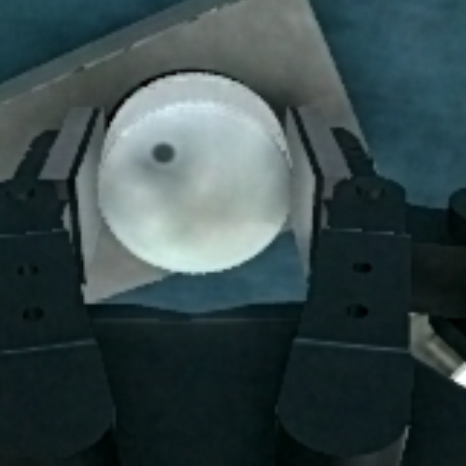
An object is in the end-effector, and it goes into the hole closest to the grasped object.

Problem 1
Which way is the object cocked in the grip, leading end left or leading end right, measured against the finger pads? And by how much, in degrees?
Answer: 1 deg left

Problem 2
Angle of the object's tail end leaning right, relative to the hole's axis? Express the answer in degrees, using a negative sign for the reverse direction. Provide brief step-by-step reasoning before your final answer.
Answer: Leading end at (195, 157)
10 mm back along its center line: (195, 177)
If it were straight, that would be at (196, 180)
The difference has a component of 0.3 px left
At about 4.71 px/mm, that's 0.3 / 4.71 = 0.1 mm
Its tail end leans asin(0.1 / 10) = 1° that way, so its leading end points right
So: -1

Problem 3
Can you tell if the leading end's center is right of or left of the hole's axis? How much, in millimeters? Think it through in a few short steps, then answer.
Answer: Leading end at (195, 157), hole at (192, 152)
Gap along the axis ≈ 2.7 mm
Pushed straight in, it lands at (194, 151)
Its miss has a component of 2.7 px right
Scale that way ≈ 4.38 px/mm
Offset = 2.7 / 4.38 = 0.6 mm
So: 0.6 mm right
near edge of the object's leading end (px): (191, 71)
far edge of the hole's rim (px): (195, 226)
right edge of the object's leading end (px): (285, 153)
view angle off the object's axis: 26 deg
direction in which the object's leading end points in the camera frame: [-0.05, -0.30, 0.95]
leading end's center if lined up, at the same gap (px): (192, 158)
